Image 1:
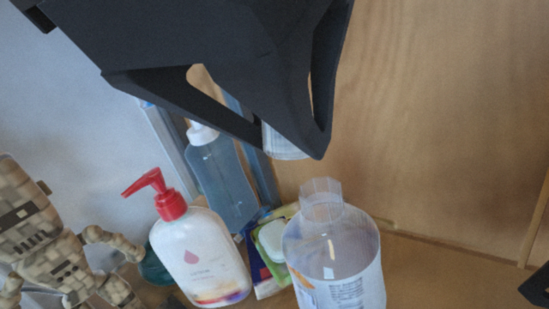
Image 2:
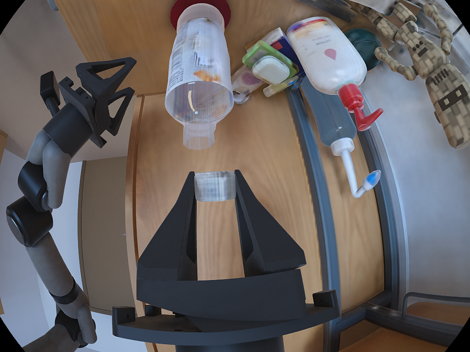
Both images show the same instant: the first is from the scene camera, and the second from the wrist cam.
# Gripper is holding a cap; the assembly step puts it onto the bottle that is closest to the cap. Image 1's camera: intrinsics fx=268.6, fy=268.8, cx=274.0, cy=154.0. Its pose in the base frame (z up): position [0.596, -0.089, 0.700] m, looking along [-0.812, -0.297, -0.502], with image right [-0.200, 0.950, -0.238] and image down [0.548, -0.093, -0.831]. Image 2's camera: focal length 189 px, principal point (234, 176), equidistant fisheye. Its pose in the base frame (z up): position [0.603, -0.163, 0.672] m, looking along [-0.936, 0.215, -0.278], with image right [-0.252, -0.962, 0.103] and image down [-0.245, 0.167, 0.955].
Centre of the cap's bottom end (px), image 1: (292, 151)
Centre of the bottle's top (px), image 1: (319, 189)
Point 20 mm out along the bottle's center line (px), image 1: (313, 158)
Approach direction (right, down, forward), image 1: [0.24, 0.83, 0.50]
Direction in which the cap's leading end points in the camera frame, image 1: [0.07, 0.95, 0.31]
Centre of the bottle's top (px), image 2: (198, 143)
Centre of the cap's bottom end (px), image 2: (214, 172)
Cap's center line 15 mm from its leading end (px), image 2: (215, 193)
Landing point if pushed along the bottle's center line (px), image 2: (212, 141)
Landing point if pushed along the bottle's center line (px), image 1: (301, 188)
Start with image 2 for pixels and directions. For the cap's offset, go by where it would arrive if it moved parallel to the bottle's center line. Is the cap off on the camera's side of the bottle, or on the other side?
the camera's side
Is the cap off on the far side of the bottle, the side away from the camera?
No
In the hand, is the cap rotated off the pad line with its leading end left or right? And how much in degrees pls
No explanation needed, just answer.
Left, 1°
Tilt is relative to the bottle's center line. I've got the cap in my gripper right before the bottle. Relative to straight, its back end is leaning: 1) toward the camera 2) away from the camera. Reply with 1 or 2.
2
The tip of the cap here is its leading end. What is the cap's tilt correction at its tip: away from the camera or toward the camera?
The tip needs 16° away from the camera.
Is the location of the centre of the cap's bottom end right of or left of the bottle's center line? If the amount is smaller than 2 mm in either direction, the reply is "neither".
Right
